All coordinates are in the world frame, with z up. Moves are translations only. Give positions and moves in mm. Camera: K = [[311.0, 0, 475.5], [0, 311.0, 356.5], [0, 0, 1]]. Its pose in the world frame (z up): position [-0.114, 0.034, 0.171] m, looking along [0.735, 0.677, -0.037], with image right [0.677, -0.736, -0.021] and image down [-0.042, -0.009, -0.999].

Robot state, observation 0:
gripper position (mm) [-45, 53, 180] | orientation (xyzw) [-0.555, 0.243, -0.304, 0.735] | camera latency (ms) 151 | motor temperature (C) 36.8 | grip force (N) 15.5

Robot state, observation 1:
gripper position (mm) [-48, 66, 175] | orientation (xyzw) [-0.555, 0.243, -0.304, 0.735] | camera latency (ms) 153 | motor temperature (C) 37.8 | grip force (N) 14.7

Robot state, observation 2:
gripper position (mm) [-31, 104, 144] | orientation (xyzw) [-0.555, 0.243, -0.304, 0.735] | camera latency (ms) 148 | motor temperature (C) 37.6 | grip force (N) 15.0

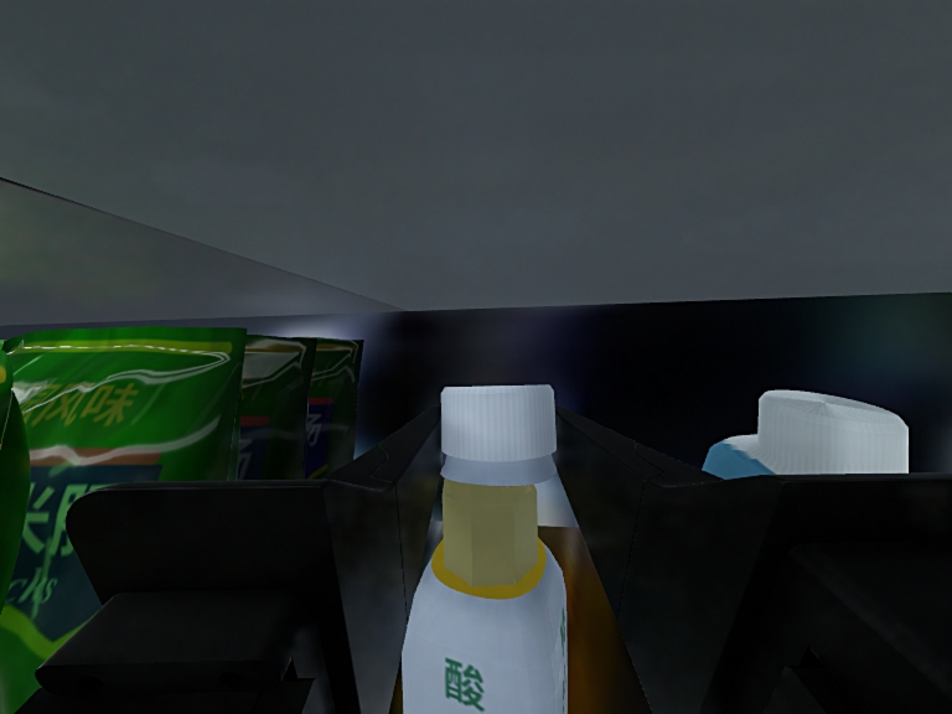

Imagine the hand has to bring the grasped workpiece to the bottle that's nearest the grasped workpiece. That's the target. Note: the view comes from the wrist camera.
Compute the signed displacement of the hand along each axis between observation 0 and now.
[14, 51, -36]
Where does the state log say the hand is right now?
[-31, 104, 144]
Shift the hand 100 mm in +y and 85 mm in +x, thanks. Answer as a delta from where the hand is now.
[85, 100, 0]
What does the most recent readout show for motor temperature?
37.6 C
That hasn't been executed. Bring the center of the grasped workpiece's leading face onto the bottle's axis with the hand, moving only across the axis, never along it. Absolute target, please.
[-33, 107, 144]
